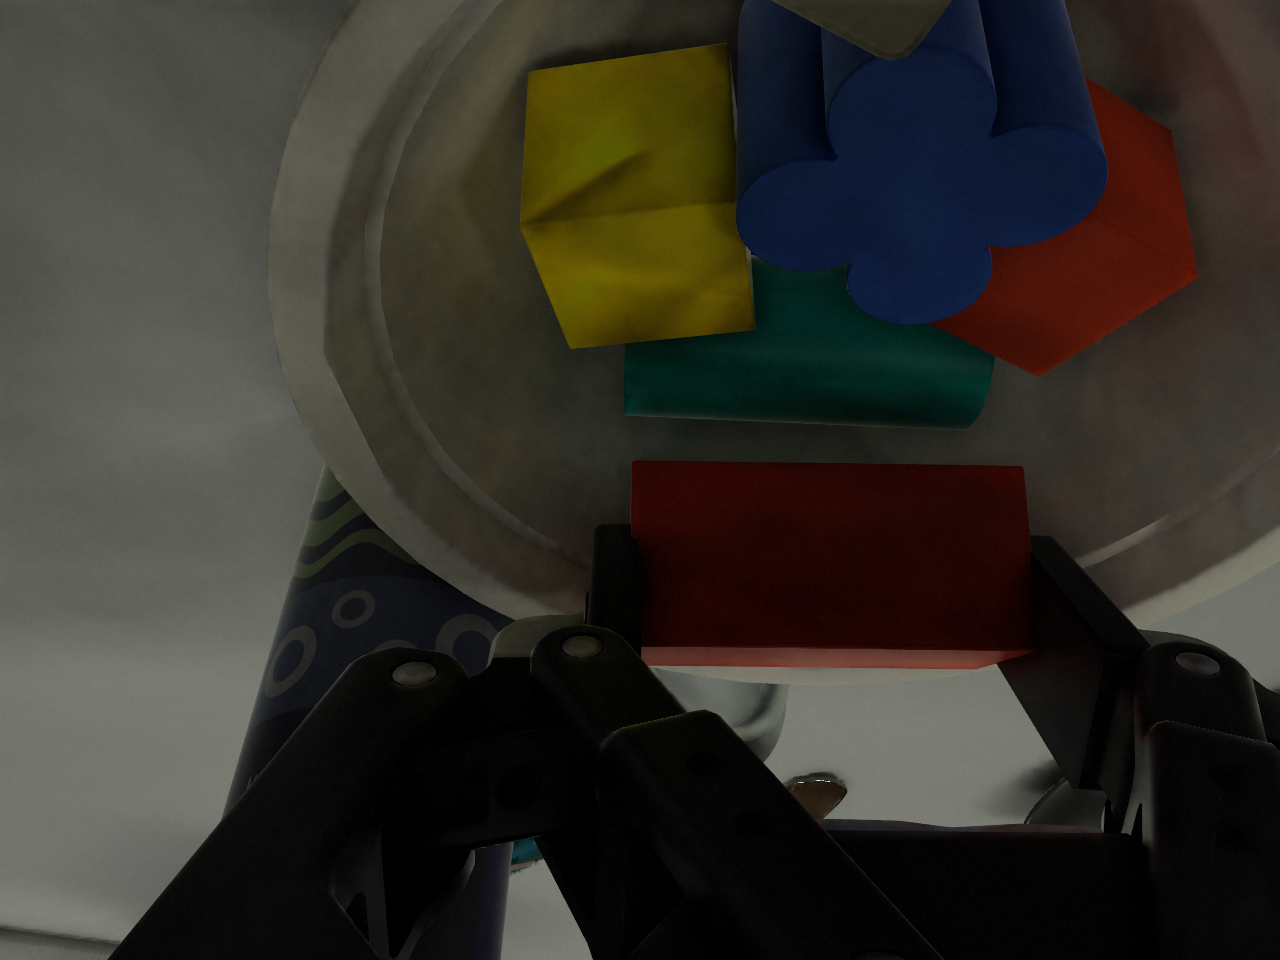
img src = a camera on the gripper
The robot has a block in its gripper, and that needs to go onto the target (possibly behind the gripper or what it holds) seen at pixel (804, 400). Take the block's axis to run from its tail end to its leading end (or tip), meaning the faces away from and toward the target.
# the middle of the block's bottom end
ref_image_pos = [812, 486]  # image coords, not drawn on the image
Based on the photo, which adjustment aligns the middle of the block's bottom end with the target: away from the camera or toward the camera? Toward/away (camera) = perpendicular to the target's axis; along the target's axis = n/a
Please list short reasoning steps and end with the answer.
Leading end at [812, 486], target at [804, 400]
Gap along the axis ≈ 11.0 mm
Pushed straight on, it lands at [807, 436]
Its miss has a component of 36.7 px away from the camera
Scale that way ≈ 4.05 px/mm
Offset = 36.7 / 4.05 = 9.1 mm
Answer: toward
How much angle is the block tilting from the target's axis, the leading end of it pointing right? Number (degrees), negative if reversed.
3
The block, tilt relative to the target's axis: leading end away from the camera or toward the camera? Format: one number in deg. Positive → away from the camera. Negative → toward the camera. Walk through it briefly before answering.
If it were straight, the block would be seen about 51° from end-on
It's seen about 75° from end-on
Its tail end leans 75 - 51 = 24° away from the camera, so its leading end points toward the camera
Answer: -24
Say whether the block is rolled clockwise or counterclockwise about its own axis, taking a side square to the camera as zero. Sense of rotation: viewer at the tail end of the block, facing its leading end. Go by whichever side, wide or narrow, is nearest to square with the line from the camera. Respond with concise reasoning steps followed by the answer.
Across its leading end, its midline runs from [630, 484] to [992, 489]
Square to the camera, that would run from [633, 492] to [1000, 480]
So it's rolled about 10° clockwise
Answer: clockwise
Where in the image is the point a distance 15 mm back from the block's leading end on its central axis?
[815, 576]
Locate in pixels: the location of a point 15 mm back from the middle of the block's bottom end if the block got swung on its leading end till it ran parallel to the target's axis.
[819, 561]
